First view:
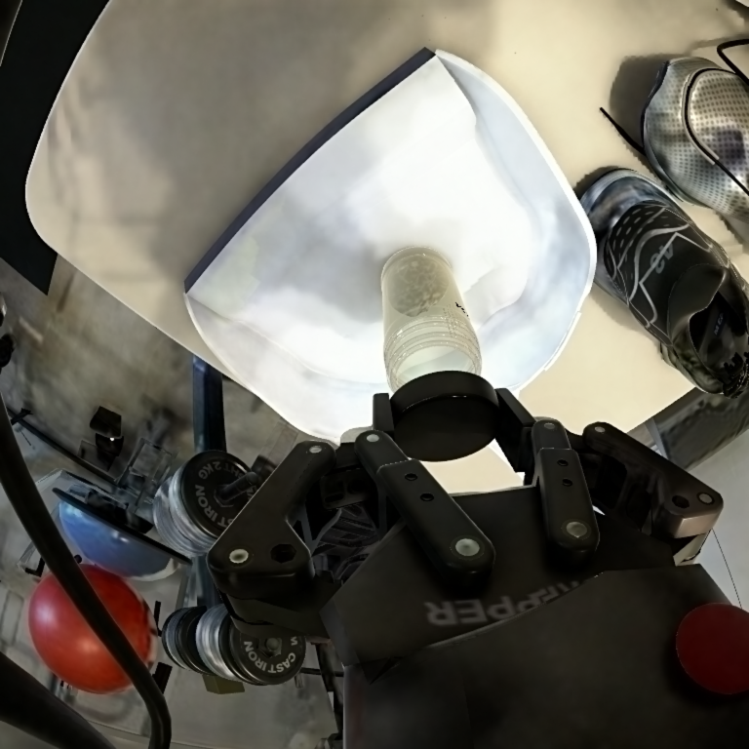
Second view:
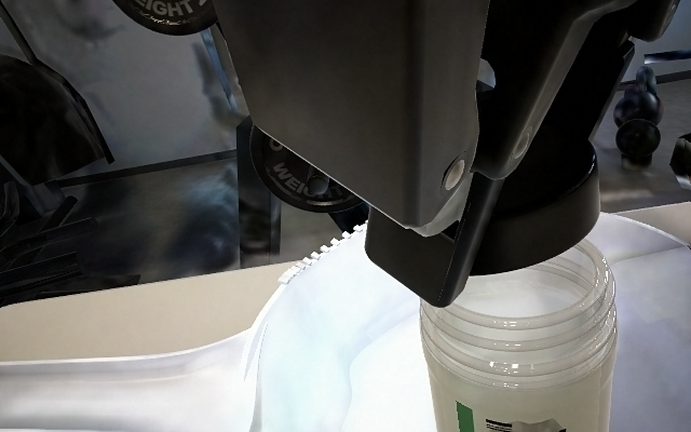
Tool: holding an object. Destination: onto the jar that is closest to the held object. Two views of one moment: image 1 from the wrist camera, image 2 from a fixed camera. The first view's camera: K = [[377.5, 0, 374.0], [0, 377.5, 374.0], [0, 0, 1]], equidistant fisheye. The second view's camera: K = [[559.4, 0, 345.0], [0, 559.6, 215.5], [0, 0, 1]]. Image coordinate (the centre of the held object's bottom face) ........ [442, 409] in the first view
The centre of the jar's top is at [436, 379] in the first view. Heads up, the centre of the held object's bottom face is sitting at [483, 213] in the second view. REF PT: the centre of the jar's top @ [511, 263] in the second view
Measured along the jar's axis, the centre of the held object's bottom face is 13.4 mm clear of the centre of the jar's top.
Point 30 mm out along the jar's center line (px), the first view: [445, 429]
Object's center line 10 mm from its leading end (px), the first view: [445, 427]
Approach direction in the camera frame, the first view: [0.00, -0.66, 0.75]
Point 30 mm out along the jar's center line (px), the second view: [507, 149]
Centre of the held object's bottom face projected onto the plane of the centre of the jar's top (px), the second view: [486, 260]
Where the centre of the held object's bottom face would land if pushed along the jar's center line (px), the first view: [438, 388]
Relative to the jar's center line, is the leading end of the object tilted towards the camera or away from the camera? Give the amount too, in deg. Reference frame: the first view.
5 degrees towards
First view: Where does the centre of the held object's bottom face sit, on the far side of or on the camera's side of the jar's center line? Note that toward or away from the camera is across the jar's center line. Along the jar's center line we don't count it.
Far side
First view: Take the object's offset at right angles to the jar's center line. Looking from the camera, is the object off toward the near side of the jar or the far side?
Far side
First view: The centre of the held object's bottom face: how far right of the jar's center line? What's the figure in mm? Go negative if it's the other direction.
0.2
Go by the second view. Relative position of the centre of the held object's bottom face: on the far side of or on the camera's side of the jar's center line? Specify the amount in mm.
1.8 mm to the far side
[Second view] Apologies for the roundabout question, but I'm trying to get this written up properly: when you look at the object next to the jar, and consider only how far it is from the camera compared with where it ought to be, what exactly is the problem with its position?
It's too far from the camera
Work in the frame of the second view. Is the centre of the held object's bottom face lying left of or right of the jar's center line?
Left
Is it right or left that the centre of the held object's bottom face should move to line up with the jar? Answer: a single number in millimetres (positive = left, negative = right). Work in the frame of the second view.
-5.9
